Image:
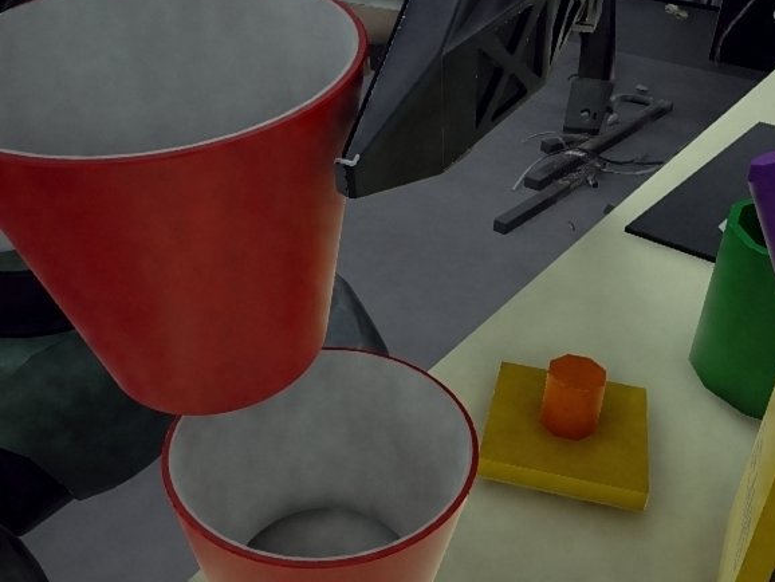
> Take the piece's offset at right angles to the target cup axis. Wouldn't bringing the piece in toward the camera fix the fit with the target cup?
Yes

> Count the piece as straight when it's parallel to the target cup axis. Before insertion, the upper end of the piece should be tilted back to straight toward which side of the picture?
Right

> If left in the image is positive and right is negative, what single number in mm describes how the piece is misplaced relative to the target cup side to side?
+16.5 mm

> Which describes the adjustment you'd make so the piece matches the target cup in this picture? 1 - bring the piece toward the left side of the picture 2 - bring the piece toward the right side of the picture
2

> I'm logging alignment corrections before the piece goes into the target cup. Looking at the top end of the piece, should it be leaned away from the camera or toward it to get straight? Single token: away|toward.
away

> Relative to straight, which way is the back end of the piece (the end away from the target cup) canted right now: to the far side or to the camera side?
Camera side

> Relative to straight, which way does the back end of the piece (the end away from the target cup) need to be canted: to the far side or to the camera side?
Far side
